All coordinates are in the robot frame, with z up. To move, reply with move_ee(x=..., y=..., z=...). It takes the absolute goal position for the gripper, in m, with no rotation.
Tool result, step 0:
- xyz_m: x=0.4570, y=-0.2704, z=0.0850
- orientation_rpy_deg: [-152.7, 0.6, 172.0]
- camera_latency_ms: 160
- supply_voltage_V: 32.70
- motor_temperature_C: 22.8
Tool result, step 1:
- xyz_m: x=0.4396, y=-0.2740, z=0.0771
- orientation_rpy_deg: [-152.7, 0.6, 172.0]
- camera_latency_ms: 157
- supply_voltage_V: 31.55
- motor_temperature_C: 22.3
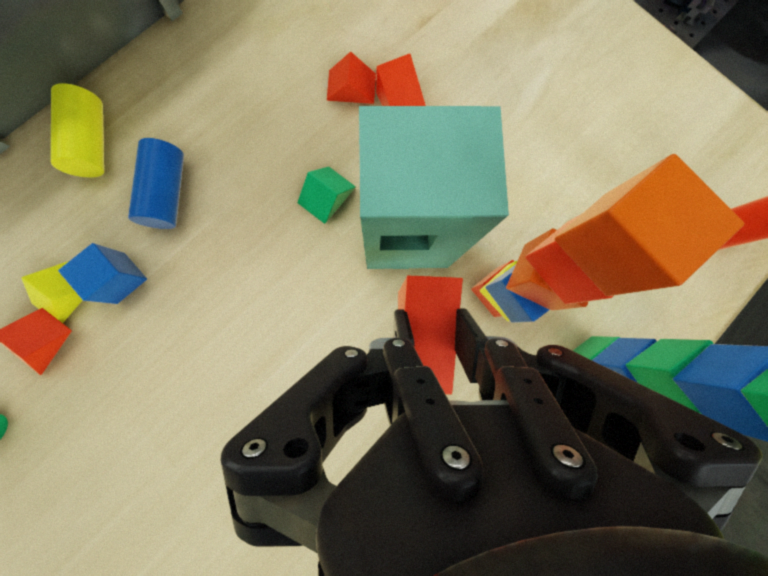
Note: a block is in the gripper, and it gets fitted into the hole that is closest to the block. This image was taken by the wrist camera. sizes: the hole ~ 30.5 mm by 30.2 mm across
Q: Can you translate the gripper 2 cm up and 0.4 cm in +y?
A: move_ee(x=0.4396, y=-0.2700, z=0.0971)
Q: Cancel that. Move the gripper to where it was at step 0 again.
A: move_ee(x=0.4570, y=-0.2704, z=0.0850)
